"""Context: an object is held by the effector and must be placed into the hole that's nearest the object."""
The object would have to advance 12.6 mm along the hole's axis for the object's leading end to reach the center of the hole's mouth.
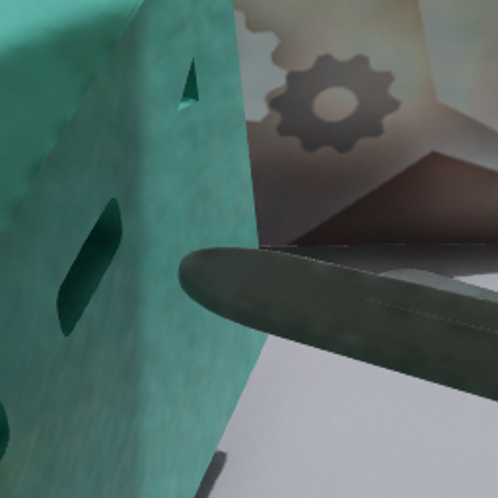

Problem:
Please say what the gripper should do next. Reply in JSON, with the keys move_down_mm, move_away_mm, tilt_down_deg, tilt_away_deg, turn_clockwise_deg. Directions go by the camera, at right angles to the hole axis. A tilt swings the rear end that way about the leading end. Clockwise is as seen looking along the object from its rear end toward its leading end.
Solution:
{"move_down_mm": 2.3, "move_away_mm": 5.0, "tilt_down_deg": -2, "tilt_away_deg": -1, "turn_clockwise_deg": -15}
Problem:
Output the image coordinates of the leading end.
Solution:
(179,266)
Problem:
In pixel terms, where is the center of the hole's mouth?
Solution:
(90,265)
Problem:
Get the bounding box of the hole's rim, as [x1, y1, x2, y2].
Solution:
[56, 197, 122, 335]
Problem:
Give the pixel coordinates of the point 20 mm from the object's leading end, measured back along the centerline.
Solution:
(350,311)
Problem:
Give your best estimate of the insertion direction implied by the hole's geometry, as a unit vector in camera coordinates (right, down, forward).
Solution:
[-0.87, -0.18, 0.46]
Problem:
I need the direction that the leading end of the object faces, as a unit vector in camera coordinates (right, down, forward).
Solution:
[-0.87, -0.21, 0.44]
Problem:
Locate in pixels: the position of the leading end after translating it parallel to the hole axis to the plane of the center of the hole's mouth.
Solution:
(79,243)
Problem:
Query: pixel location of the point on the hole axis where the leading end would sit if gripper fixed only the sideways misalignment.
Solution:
(188,289)
